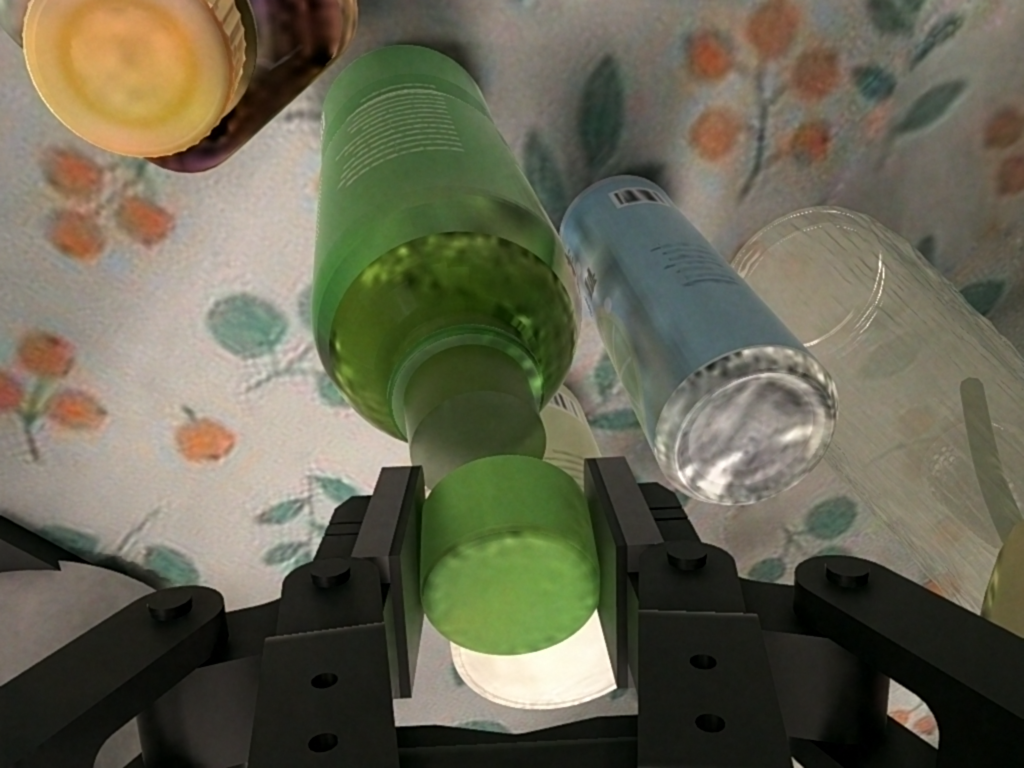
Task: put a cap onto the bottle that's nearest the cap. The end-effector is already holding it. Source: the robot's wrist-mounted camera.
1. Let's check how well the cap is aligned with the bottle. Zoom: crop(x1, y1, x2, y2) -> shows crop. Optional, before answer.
crop(330, 310, 620, 600)
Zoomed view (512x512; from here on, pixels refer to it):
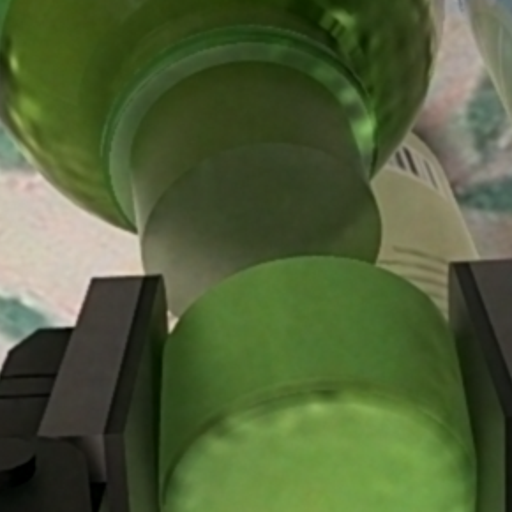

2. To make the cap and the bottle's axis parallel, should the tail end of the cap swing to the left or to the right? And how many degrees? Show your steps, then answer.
Leading end at [309, 372]
10 mm back along its center line: [316, 445]
If it were straight, that would be at [326, 443]
The difference has a component of 10.4 px to the left
At about 10.8 px/mm, that's 10.4 / 10.8 = 1.0 mm
Its tail end leans asin(1.0 / 10) = 6° that way, so its leading end points to the right
So: 6° right

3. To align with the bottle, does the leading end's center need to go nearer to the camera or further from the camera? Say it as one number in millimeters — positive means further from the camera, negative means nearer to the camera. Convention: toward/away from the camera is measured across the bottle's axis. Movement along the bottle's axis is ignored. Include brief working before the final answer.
Leading end at [309, 372], bottle at [262, 245]
Gap along the axis ≈ 19.1 mm
Pushed straight on, it lands at [281, 255]
Its miss has a component of 14.3 px further from the camera
Scale that way ≈ 7.4 px/mm
Offset = 14.3 / 7.4 = 1.9 mm
So: -1.9
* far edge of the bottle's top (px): [284, 336]
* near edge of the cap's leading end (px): [283, 257]
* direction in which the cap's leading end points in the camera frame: [-0.07, -0.55, 0.83]
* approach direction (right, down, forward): [-0.16, -0.53, 0.83]
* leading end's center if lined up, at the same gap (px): [289, 361]
